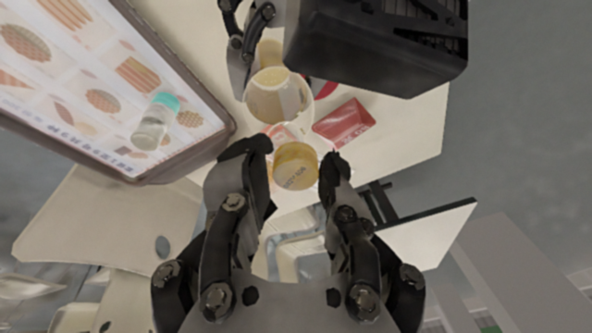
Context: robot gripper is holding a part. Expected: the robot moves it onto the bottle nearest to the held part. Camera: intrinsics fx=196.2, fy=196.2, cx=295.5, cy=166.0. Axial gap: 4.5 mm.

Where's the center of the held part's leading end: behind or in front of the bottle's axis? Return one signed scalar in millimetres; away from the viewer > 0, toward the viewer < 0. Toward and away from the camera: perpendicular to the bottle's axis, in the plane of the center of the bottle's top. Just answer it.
+1.2
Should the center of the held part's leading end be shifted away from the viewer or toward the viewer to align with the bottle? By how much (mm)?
1.2 mm toward
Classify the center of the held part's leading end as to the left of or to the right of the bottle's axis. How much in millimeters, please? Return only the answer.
3.4 mm right
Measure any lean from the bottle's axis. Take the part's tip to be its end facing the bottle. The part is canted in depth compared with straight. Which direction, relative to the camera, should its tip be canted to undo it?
Toward the camera
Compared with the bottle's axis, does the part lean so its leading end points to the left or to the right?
right
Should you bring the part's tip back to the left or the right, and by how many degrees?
The left, 9°
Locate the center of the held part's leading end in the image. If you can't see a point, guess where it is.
(295, 158)
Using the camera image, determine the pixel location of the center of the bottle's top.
(289, 153)
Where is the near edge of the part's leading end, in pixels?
(292, 141)
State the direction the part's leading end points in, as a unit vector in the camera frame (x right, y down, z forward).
[0.00, -0.71, 0.71]
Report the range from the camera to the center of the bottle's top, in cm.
13.3 cm
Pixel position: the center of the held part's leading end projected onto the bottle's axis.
(290, 158)
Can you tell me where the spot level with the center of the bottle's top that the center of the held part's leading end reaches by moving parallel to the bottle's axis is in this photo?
(294, 153)
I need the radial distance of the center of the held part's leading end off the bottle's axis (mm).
3.6
